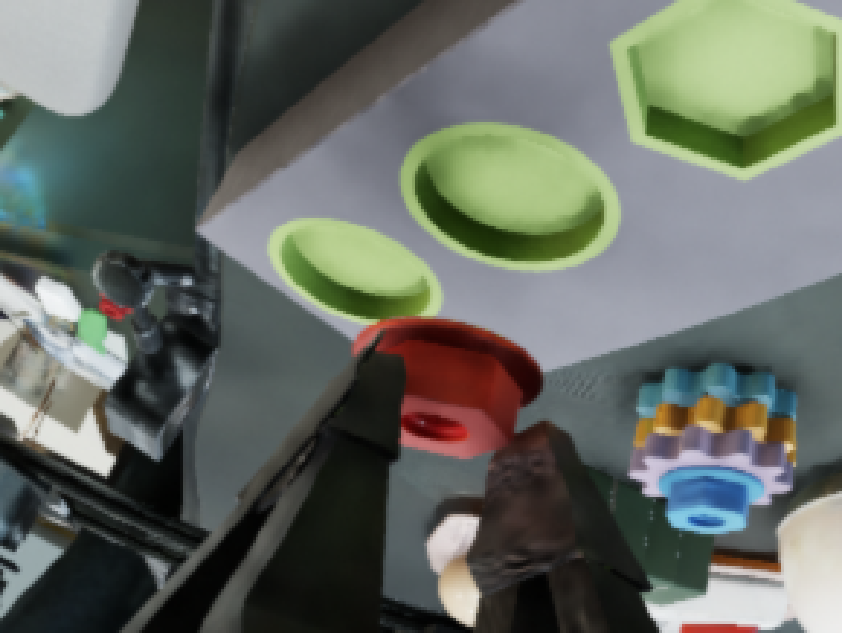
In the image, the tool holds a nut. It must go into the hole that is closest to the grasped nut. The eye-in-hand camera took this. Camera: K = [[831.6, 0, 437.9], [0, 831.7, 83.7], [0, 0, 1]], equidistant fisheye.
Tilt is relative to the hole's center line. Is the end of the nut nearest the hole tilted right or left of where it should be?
left

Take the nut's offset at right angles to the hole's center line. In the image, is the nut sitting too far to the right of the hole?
No

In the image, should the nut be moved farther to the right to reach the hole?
Yes

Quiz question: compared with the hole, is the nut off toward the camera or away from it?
Away from it
